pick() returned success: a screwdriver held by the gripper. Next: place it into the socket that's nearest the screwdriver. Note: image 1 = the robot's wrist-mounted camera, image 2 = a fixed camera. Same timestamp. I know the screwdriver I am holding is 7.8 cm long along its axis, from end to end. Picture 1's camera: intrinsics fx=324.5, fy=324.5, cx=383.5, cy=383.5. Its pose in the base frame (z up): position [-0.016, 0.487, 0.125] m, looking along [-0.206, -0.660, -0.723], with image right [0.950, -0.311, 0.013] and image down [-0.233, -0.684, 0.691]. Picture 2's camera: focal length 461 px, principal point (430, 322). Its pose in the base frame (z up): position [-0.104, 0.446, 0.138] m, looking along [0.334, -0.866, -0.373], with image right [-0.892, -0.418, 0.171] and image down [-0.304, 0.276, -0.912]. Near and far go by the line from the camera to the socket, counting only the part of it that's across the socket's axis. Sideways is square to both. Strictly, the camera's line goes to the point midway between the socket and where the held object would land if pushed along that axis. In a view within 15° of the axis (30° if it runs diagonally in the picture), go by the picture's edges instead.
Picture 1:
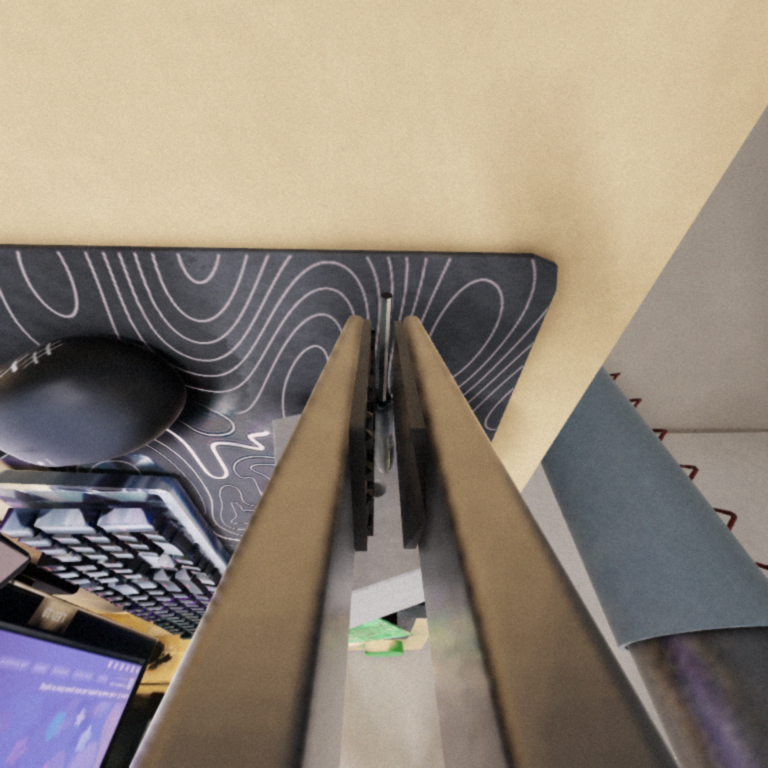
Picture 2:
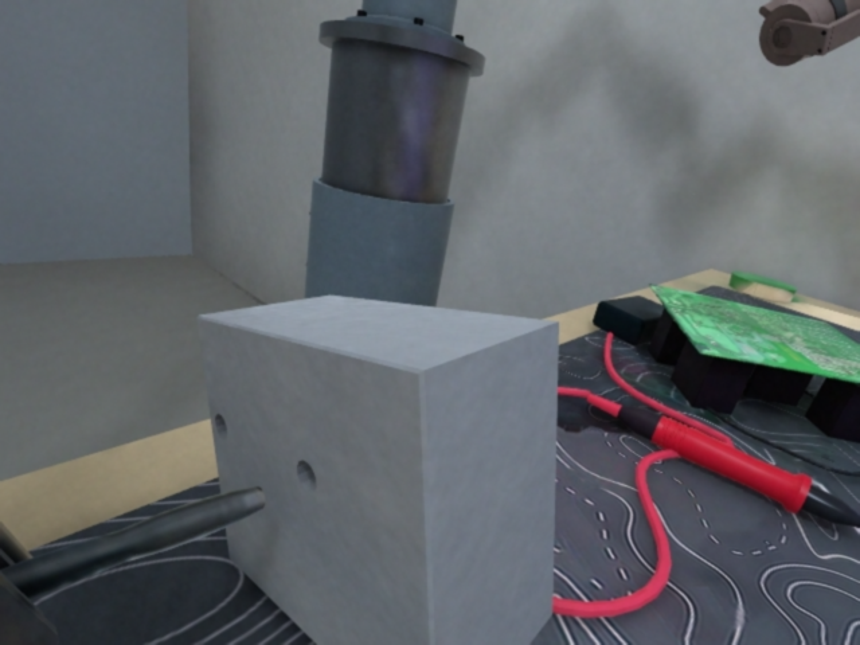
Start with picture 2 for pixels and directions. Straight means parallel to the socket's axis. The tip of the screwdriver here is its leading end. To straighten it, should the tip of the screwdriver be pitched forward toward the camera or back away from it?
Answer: The tip should be pitched forward toward the camera.
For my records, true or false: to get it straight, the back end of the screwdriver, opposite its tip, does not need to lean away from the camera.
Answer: False
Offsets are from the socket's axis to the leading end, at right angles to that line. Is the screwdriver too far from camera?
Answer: Yes
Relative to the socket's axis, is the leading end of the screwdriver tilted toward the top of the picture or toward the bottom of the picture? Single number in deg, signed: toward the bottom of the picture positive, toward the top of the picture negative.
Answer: 5.9
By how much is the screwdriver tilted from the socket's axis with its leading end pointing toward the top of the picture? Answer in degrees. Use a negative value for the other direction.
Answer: -5.9
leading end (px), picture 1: (384, 467)
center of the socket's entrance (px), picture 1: (376, 487)
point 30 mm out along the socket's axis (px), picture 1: (374, 441)
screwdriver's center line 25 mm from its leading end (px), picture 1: (384, 435)
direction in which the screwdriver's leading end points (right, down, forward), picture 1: [0.00, 0.61, 0.79]
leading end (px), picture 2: (259, 497)
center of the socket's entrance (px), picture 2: (306, 476)
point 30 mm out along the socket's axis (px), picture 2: (163, 545)
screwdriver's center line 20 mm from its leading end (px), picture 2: (159, 532)
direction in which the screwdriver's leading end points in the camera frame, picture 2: [0.64, -0.03, 0.77]
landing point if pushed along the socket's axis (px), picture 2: (297, 479)
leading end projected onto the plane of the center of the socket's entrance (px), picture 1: (384, 480)
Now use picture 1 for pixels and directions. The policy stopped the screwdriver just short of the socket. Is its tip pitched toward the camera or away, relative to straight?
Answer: Its tip is pitched away from the camera.
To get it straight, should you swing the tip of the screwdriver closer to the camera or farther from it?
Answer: closer
